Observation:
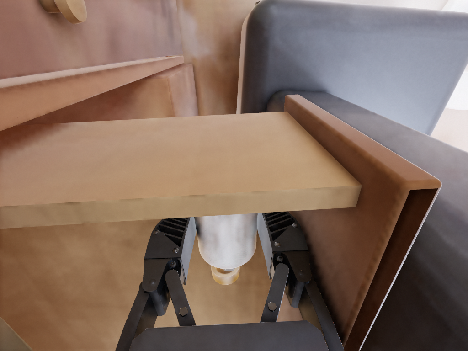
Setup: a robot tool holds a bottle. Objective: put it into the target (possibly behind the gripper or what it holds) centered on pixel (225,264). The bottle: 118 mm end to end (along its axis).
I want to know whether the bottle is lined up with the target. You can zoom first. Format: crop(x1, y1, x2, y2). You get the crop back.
crop(180, 200, 280, 300)
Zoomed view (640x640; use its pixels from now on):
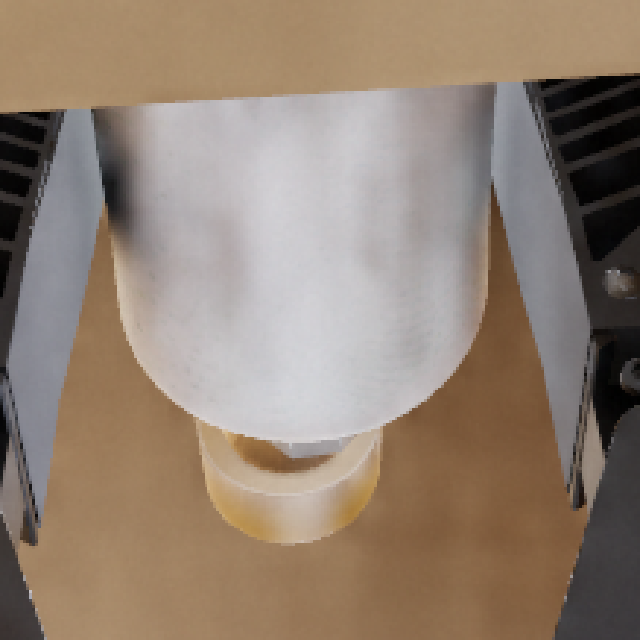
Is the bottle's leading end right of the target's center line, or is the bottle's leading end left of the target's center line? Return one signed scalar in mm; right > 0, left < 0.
3.2
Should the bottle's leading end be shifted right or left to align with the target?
left
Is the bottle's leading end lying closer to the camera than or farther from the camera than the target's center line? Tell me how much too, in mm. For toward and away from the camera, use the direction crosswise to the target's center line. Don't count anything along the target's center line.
0.2 mm farther
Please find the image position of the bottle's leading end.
(310, 405)
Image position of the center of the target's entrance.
(289, 414)
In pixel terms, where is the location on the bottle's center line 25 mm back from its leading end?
(304, 283)
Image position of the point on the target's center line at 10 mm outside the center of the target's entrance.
(286, 367)
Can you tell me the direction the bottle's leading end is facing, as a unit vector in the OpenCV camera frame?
[0.02, 0.87, 0.50]
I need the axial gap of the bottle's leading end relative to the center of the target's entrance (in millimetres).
1.4
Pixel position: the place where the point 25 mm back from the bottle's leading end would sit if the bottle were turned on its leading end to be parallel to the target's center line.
(303, 282)
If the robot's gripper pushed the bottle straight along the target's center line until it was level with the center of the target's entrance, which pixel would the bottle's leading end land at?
(310, 411)
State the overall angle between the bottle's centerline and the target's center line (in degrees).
0
